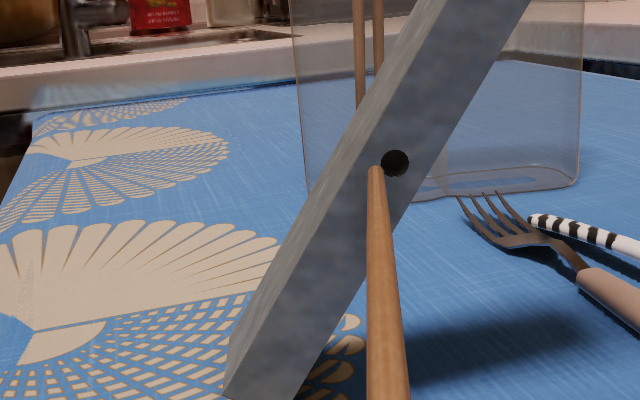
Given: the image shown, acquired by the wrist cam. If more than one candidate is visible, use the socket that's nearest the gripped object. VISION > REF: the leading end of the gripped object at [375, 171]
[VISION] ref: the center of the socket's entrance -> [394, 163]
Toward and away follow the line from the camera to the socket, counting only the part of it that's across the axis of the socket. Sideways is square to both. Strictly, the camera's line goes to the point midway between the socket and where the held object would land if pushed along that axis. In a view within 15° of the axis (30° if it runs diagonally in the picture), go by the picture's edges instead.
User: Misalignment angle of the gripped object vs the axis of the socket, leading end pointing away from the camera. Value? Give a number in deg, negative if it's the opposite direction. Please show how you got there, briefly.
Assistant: Leading end at [375, 171]
50 mm back along its center line: [381, 281]
If it were straight, that would be at [415, 247]
The difference has a component of 14.8 px away from the camera
At about 5.63 px/mm, that's 14.8 / 5.63 = 2.6 mm
Its back end leans asin(2.6 / 50) = 3° that way, so its leading end points towards the camera
So: -3
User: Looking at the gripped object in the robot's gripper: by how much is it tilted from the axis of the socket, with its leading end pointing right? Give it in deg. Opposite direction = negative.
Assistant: 9
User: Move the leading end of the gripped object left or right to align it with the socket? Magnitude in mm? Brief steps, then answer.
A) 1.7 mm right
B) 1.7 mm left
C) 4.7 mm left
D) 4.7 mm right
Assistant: Leading end at [375, 171], socket at [394, 163]
Gap along the axis ≈ 4.6 mm
Pushed straight in, it lands at [373, 166]
Its miss has a component of 20.2 px left
Scale that way ≈ 4.28 px/mm
Offset = 20.2 / 4.28 = 4.7 mm
So: D
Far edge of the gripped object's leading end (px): [379, 178]
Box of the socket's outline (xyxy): [380, 149, 409, 177]
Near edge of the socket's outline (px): [387, 151]
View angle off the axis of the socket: 17 degrees
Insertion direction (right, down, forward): [-0.06, -0.29, 0.96]
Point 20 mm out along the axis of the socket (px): [409, 186]
